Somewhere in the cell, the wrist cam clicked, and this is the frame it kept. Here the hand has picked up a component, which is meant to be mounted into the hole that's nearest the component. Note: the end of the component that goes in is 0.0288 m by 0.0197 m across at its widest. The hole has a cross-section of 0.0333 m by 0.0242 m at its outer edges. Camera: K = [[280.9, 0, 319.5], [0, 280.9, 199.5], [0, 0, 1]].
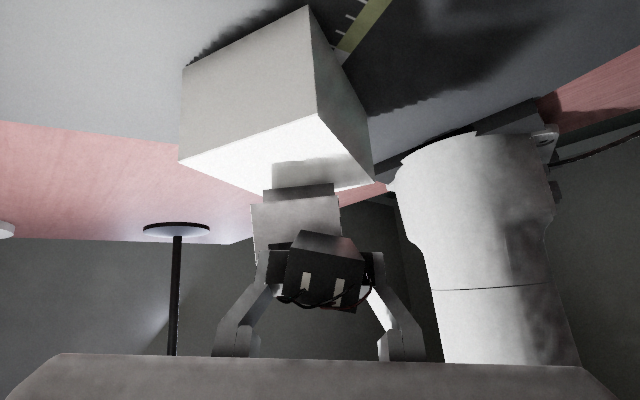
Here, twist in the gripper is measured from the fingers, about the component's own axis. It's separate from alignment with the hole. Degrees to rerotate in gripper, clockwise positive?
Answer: -9.3°
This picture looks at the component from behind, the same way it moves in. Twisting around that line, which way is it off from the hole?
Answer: Clockwise.
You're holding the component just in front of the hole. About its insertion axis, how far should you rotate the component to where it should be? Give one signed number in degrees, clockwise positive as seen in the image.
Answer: -16.4°
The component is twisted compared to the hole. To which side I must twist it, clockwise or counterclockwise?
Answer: Counterclockwise
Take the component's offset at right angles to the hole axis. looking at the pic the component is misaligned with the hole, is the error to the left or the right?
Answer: to the right
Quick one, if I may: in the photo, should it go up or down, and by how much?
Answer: Down, 8 mm
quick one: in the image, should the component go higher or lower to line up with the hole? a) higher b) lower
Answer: b
